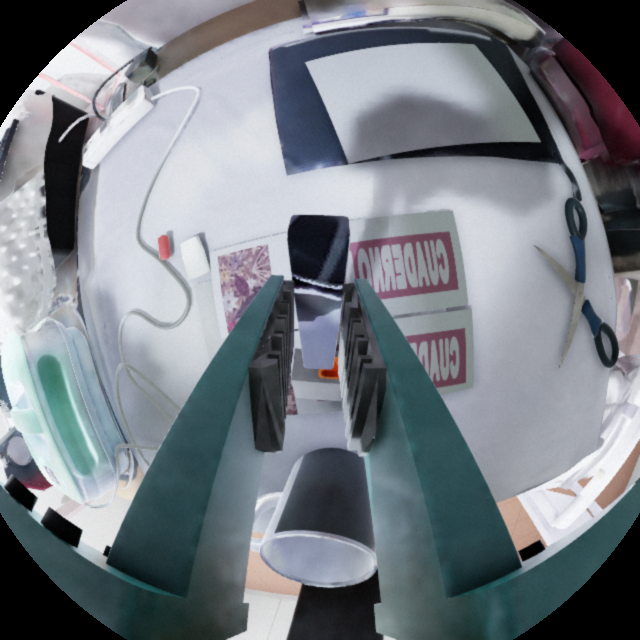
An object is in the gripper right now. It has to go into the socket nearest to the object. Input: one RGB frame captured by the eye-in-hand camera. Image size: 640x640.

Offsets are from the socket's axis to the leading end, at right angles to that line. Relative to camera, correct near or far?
Far

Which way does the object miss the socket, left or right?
left
